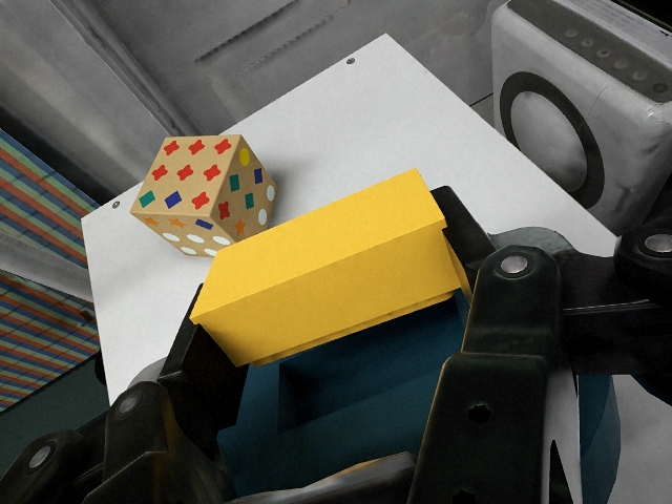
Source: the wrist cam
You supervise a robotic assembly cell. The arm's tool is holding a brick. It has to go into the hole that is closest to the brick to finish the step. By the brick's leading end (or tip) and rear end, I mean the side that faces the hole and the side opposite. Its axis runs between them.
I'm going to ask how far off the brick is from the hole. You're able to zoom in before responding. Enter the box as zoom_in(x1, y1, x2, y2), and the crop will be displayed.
zoom_in(140, 94, 550, 504)
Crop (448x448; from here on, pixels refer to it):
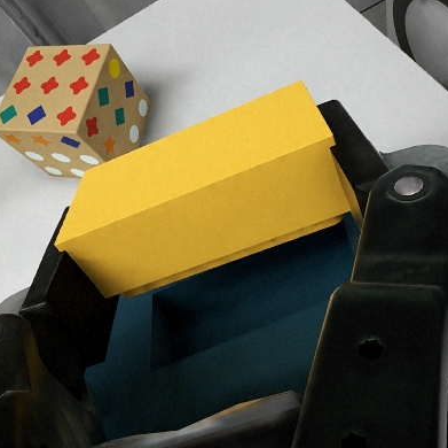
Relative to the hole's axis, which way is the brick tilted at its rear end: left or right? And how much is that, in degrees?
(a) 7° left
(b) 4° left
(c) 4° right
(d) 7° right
b
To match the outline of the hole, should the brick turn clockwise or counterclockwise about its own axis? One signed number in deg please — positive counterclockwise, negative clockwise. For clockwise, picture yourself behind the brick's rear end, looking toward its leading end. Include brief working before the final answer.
Across its leading end, its midline runs from [128, 265] to [333, 189]
Matched to the hole, that would run from [126, 275] to [328, 180]
So it's rolled about 8° clockwise
Answer: 8
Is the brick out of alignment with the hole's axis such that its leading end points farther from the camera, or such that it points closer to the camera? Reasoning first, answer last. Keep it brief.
If it were straight, the brick would be seen about 61° from end-on
It's seen about 54° from end-on
Its rear end leans 61 - 54 = 7° closer to the camera, so its leading end points farther from the camera
Answer: farther
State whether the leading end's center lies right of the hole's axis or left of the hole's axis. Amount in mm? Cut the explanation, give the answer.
left, 1.1 mm
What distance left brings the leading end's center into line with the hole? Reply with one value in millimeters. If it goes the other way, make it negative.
-1.1
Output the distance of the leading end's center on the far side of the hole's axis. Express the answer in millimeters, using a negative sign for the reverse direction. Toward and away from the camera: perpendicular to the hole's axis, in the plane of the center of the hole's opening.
-2.2
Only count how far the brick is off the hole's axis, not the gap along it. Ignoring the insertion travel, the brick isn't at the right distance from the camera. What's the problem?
It's too close to the camera.
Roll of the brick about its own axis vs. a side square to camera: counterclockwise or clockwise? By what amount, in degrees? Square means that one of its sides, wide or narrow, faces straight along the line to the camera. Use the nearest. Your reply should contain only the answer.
clockwise, 15°
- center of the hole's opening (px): [255, 285]
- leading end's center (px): [226, 228]
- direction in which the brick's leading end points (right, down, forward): [0.41, 0.78, 0.48]
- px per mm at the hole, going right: 3.5
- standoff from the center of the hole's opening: 21.9 mm
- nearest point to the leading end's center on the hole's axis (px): [228, 223]
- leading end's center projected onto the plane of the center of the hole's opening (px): [254, 291]
